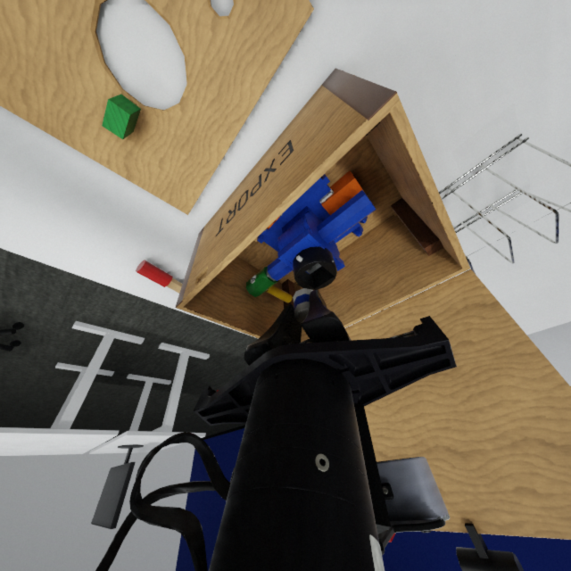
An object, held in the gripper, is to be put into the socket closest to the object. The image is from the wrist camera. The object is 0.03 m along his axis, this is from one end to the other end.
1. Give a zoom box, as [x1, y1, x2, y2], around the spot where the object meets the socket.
[260, 230, 360, 330]
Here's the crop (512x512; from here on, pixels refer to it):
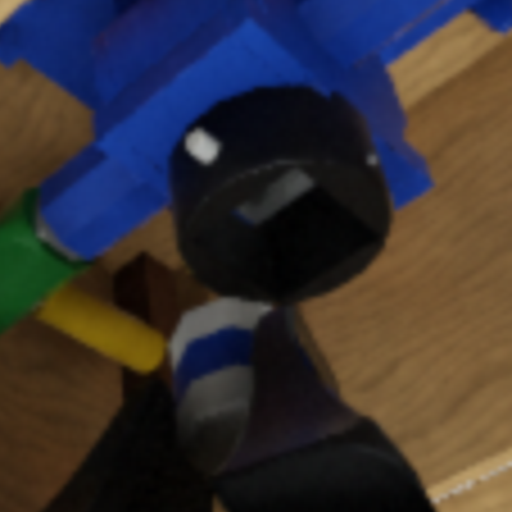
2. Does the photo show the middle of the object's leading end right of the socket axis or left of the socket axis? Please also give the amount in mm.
left, 15.8 mm
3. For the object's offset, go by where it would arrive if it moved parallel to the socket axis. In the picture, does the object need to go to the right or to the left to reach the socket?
It needs to go to the right.
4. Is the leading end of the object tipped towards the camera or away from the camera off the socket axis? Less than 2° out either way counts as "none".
away
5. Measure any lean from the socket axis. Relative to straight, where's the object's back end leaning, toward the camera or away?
It's leaning toward the camera.
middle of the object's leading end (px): (227, 332)
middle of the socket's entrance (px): (287, 239)
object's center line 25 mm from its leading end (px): (240, 427)
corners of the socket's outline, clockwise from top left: (189, 241), (296, 166), (382, 236), (278, 302)
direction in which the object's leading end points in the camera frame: [-0.03, -0.68, 0.74]
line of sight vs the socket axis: 48°
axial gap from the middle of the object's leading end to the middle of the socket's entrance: 18.2 mm
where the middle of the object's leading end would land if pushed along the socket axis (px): (216, 265)
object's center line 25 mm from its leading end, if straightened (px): (244, 436)
